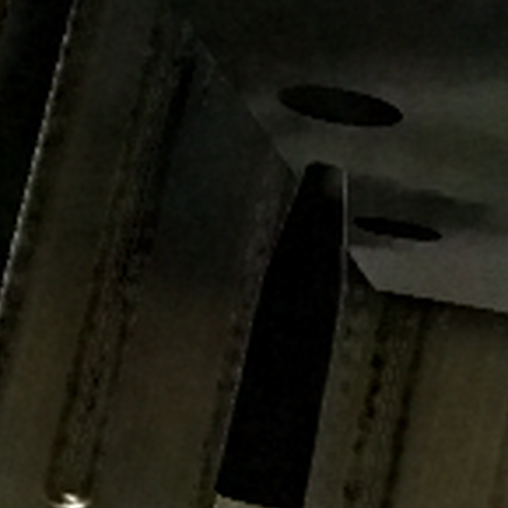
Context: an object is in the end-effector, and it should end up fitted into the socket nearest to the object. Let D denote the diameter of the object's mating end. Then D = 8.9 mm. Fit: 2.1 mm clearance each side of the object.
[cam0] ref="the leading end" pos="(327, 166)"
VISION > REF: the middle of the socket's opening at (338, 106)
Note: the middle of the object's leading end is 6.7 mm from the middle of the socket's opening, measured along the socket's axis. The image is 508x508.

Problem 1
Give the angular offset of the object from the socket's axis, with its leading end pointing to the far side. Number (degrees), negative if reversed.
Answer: -2
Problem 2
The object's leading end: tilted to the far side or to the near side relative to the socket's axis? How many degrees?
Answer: 2° to the near side
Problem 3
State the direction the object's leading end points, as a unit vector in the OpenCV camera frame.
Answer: [0.21, -0.97, 0.10]
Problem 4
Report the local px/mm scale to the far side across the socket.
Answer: 2.7
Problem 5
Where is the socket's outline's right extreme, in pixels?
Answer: (402, 118)
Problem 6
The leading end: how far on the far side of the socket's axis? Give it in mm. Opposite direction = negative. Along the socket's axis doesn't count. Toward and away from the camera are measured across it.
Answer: -1.7
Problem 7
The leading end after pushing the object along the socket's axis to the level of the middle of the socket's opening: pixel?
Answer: (340, 102)
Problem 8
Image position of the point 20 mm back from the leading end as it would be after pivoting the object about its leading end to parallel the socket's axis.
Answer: (286, 362)
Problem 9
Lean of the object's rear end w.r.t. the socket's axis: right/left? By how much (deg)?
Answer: 0°
